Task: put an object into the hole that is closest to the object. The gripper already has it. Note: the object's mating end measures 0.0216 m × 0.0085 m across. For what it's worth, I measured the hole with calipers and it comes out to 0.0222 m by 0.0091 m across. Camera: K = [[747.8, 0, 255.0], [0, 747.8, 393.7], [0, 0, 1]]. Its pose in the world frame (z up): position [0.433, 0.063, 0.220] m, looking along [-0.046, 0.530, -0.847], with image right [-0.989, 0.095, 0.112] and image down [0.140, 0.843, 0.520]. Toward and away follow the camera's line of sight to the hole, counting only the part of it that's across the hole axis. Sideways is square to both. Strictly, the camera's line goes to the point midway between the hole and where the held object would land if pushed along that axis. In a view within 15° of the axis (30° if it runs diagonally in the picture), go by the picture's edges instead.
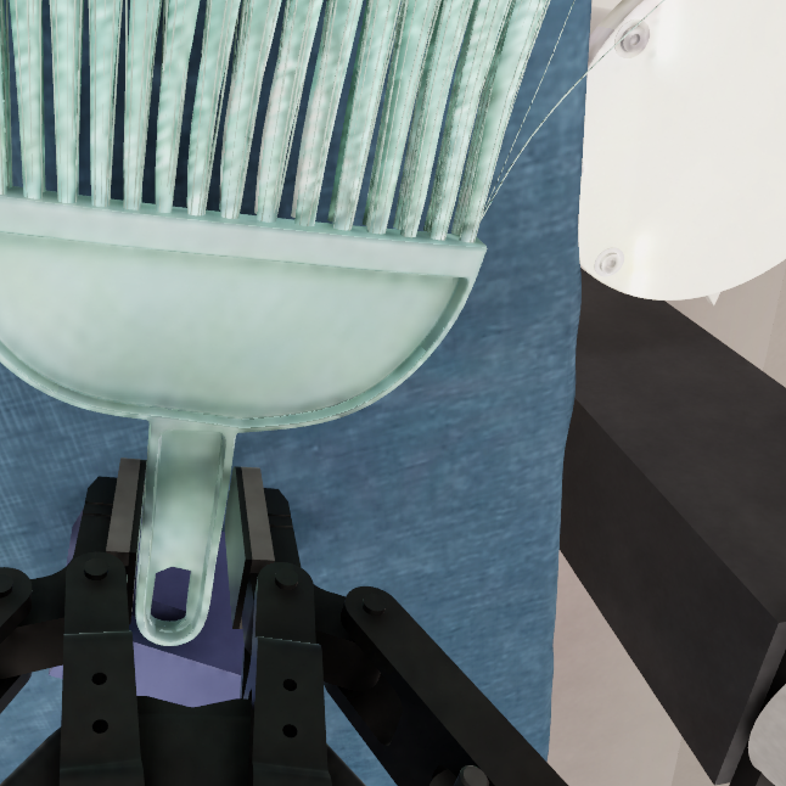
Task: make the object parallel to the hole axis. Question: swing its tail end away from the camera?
yes

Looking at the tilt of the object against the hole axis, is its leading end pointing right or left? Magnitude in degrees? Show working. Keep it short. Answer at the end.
Leading end at (167, 637)
50 mm back along its center line: (181, 506)
If it were straight, that would be at (252, 523)
The difference has a component of 66.3 px left
At about 3.64 px/mm, that's 66.3 / 3.64 = 18.2 mm
Its tail end leans asin(18.2 / 50) = 21° that way, so its leading end points right
Final answer: 21° right

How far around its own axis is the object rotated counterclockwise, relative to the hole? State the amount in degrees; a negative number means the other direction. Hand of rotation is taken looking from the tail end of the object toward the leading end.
-2

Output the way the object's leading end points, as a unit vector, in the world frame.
[0.23, 0.97, 0.03]

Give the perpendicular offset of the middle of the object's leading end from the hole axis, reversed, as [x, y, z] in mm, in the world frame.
[1.2, -0.9, -10.4]

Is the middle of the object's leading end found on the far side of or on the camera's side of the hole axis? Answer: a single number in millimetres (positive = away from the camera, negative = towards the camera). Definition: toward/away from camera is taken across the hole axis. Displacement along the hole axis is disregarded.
-8.6

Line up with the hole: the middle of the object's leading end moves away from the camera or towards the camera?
away

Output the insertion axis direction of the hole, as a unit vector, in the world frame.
[0.60, 0.80, 0.00]

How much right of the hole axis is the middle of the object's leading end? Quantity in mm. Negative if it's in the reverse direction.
6.2
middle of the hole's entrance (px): (160, 613)
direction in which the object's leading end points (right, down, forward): [-0.13, 0.87, 0.48]
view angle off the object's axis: 43°
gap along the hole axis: 2.0 mm
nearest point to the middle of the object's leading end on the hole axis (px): (163, 609)
